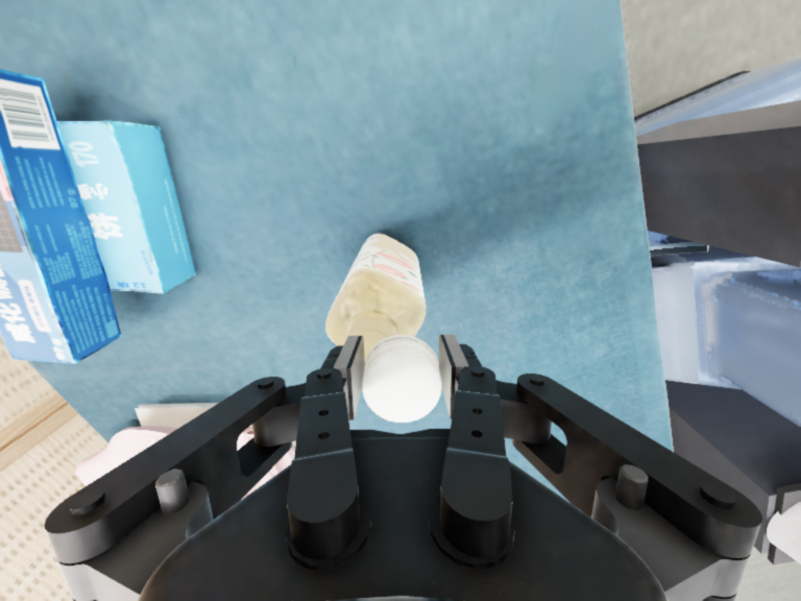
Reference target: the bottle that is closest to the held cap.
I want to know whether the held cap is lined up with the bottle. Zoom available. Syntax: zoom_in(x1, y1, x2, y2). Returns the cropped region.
zoom_in(300, 280, 510, 490)
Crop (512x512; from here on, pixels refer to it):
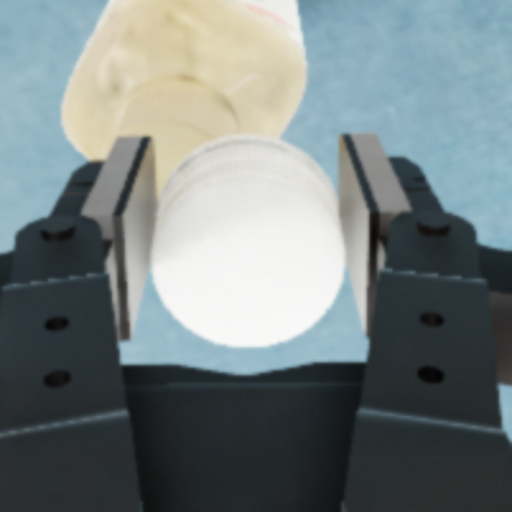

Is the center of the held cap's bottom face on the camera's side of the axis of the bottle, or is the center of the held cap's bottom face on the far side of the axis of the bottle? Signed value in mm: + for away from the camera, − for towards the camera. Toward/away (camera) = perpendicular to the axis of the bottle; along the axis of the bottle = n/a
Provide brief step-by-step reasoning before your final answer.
Leading end at (247, 219), bottle at (167, 181)
Gap along the axis ≈ 14.7 mm
Pushed straight on, it lands at (247, 181)
Its miss has a component of 7.0 px towards the camera
Scale that way ≈ 3.82 px/mm
Offset = 7.0 / 3.82 = 1.8 mm
Answer: -1.8

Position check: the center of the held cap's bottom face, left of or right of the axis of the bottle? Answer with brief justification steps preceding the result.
Leading end at (247, 219), bottle at (167, 181)
Gap along the axis ≈ 14.7 mm
Pushed straight on, it lands at (247, 181)
Its miss has a component of 79.8 px right
Scale that way ≈ 4.45 px/mm
Offset = 79.8 / 4.45 = 17.9 mm
Answer: Right

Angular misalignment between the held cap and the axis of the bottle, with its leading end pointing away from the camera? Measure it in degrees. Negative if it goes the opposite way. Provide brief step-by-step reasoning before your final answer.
Leading end at (247, 219)
10 mm back along its center line: (247, 242)
If it were straight, that would be at (247, 248)
The difference has a component of 5.6 px towards the camera
At about 4.26 px/mm, that's 5.6 / 4.26 = 1.3 mm
Its tail end leans asin(1.3 / 10) = 7° that way, so its leading end points away from the camera
Answer: 7

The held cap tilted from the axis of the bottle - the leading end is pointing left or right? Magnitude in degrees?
Right, 1°
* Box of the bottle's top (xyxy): [96, 119, 238, 240]
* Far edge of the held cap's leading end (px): (239, 299)
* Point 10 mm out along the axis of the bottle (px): (163, 206)
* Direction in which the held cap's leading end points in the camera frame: [0.00, -0.25, 0.97]
